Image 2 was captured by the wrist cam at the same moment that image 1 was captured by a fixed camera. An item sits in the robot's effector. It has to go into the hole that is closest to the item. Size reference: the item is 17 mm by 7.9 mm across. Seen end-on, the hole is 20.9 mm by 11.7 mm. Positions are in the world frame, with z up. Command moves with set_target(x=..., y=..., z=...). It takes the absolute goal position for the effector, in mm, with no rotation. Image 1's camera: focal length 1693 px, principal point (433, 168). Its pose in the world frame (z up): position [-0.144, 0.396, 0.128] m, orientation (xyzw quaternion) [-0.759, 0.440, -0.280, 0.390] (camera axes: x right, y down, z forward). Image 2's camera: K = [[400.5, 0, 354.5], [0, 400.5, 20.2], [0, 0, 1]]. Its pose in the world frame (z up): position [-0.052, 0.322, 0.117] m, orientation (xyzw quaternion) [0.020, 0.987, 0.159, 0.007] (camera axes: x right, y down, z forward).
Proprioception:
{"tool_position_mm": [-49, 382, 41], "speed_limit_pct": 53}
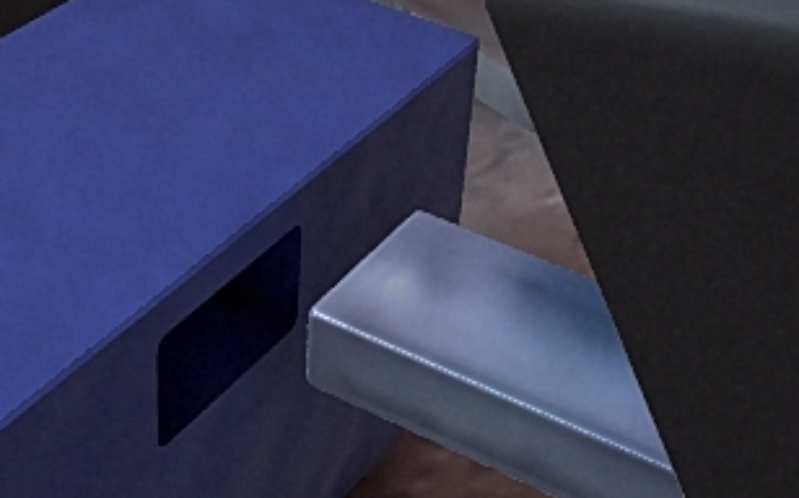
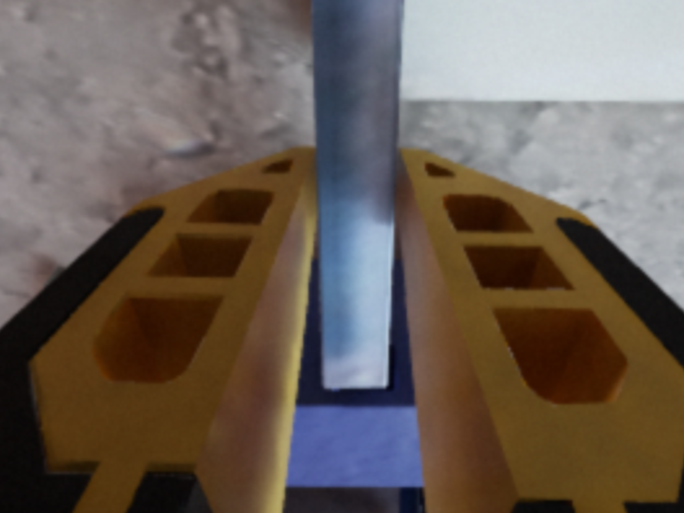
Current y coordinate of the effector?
382
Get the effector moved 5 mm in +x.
set_target(x=-44, y=382, z=41)
